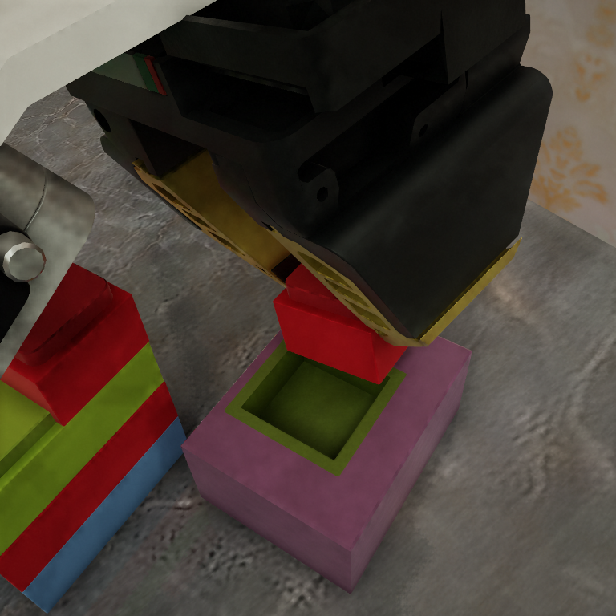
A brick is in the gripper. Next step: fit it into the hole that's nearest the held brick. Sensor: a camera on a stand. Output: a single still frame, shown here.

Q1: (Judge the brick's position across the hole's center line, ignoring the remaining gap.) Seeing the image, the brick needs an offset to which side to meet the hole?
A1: The left
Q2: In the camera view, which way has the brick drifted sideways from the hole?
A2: To the right
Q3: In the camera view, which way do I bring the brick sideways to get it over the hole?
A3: To the left
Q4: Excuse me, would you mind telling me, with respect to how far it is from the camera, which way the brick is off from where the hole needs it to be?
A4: Too far from the camera
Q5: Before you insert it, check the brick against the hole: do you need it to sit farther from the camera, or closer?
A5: Closer
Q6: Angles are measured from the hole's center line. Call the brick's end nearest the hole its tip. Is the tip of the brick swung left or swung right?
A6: It's swung right.
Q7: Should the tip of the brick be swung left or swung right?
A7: It should be swung left.
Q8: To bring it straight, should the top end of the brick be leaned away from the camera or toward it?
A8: Lean it 8 degrees toward the camera.
